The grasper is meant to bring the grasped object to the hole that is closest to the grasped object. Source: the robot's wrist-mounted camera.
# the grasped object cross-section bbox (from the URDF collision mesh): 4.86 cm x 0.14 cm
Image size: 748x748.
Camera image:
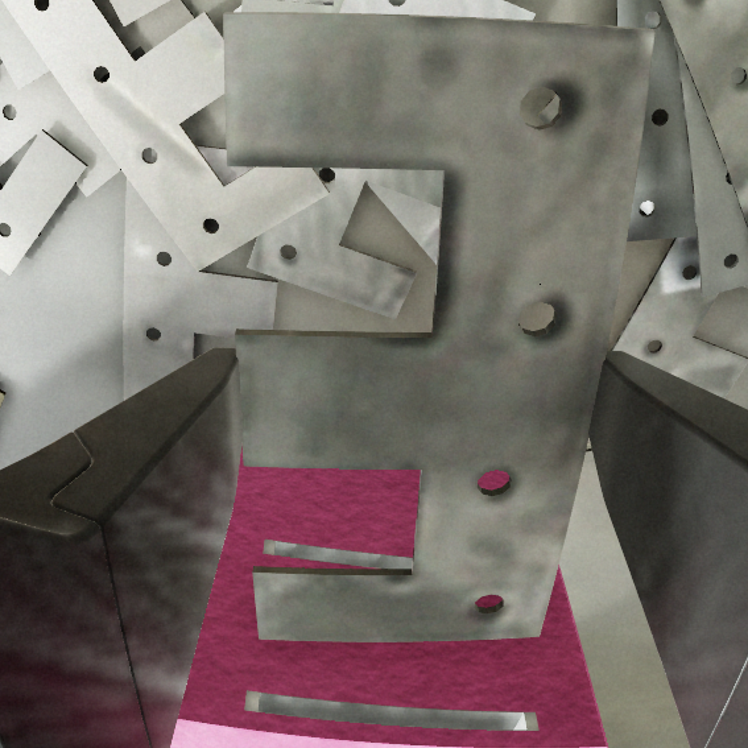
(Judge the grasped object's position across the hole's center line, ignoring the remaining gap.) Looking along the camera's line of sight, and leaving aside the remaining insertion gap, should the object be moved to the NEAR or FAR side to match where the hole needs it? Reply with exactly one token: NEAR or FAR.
NEAR
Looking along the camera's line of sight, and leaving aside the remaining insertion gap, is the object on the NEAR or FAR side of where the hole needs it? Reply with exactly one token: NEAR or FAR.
FAR
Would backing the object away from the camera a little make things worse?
Yes
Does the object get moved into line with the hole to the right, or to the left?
right
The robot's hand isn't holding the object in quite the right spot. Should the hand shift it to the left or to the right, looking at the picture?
It should shift it to the right.
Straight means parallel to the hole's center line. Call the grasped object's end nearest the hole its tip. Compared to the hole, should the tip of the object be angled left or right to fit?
Left.
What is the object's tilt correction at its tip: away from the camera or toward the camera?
The tip needs 4° toward the camera.
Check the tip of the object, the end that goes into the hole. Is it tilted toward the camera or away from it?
Away from it
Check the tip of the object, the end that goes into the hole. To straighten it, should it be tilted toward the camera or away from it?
Toward the camera
